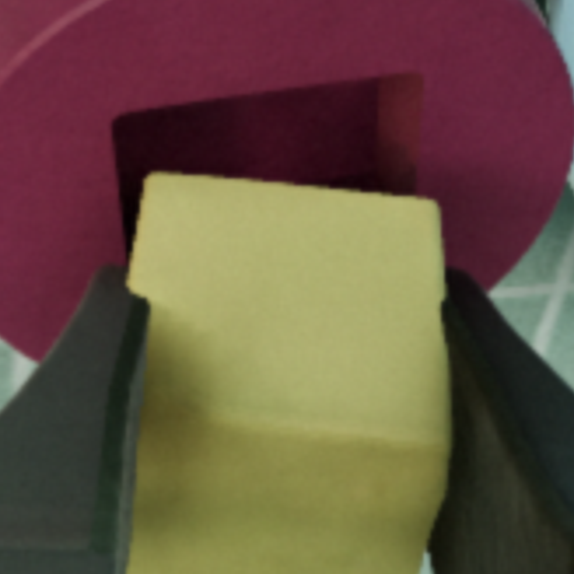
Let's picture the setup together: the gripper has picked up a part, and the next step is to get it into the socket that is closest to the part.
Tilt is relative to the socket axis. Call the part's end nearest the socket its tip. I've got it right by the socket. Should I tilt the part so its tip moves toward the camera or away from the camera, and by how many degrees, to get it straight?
Tip toward the camera, 4°
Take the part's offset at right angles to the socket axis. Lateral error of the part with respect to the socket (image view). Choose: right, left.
Left
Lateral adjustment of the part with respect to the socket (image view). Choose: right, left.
Right
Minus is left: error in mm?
-1.6 mm
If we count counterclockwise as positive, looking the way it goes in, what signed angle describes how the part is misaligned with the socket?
-5°
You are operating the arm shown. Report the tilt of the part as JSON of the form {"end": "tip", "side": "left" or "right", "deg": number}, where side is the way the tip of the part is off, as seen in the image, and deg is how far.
{"end": "tip", "side": "right", "deg": 14}
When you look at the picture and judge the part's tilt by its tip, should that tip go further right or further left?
The tip should go further left.
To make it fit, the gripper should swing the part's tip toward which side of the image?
Left
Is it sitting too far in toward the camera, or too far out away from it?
Too far out away from it
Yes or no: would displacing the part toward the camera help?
Yes
